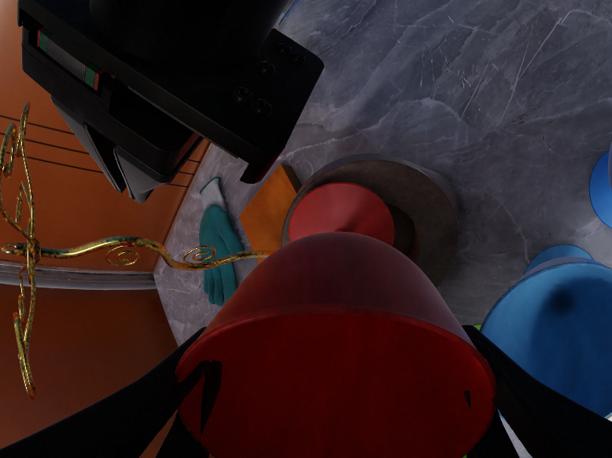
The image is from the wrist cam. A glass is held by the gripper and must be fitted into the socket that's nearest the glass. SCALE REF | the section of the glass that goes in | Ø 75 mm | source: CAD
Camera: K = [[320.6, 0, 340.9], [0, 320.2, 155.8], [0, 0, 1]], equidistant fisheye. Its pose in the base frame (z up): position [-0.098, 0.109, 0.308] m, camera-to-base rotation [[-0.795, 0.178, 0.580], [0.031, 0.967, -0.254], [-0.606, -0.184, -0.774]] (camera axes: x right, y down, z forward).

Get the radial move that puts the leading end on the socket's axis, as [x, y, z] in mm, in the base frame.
[-12.9, 18.7, -19.9]

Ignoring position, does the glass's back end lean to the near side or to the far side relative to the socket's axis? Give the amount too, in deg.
near side, 5 deg

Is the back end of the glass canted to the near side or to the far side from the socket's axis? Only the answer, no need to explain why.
near side

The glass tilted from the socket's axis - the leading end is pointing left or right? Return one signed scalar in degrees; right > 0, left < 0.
0

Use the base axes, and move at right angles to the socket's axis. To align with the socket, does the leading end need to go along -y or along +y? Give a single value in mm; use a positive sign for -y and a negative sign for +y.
-19

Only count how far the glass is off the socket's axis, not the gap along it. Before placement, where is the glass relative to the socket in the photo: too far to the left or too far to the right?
It's too far to the left.

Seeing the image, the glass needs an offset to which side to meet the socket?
The right

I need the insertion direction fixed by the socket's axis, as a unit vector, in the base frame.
[0.53, -0.42, -0.74]

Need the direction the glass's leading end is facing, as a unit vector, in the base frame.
[0.55, -0.33, -0.76]

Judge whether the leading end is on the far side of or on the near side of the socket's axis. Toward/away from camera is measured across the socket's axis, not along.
near side

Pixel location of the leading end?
[341, 233]

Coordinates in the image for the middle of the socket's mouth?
[371, 248]

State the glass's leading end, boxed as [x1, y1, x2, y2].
[289, 182, 393, 280]

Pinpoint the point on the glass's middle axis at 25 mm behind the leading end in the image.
[341, 246]

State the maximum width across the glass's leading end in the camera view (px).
105 px

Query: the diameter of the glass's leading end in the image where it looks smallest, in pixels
98 px

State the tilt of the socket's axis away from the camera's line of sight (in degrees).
27 deg

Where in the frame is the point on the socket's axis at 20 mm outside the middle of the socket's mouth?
[373, 261]

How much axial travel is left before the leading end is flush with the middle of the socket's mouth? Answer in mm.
15 mm

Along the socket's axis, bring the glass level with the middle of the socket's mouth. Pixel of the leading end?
[341, 225]
